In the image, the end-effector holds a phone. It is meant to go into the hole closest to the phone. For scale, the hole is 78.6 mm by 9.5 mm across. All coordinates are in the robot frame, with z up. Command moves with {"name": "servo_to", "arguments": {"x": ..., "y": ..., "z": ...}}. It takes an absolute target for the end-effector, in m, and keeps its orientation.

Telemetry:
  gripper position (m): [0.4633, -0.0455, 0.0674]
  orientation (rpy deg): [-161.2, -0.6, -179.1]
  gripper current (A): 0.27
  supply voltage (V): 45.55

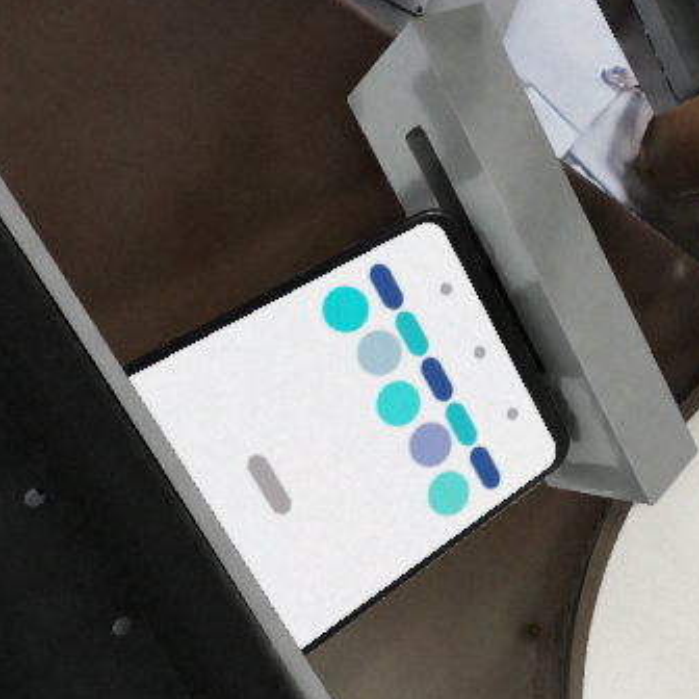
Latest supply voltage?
45.55 V
